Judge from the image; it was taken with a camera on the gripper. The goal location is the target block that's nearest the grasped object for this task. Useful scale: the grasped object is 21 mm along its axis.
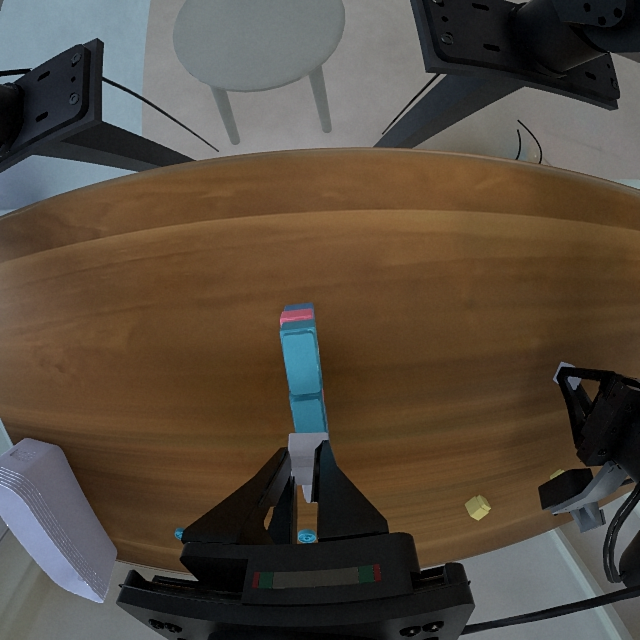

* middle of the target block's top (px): (309, 425)
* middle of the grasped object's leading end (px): (309, 444)
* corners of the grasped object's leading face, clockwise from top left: (288, 433), (327, 431), (328, 454), (292, 455)
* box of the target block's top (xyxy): [290, 399, 326, 450]
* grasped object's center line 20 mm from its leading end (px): (309, 475)
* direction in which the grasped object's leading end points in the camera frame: [-0.02, -0.50, 0.86]
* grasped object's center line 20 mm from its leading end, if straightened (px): (309, 469)
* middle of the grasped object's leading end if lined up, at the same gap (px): (309, 455)
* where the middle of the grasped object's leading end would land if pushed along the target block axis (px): (309, 415)

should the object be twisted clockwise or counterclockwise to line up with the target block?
counterclockwise

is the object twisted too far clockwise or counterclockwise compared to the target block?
clockwise

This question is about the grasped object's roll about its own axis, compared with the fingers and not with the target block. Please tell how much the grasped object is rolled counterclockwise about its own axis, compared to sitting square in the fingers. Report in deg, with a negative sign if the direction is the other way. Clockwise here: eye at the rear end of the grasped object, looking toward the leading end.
-9

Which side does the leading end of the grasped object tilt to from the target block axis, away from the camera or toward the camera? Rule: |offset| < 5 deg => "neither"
toward

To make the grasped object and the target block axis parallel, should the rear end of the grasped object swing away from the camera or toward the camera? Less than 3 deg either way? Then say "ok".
toward

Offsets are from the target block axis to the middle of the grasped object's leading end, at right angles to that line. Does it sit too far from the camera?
No.

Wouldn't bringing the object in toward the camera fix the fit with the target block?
No
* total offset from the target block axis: 7.9 mm
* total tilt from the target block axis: 12 deg
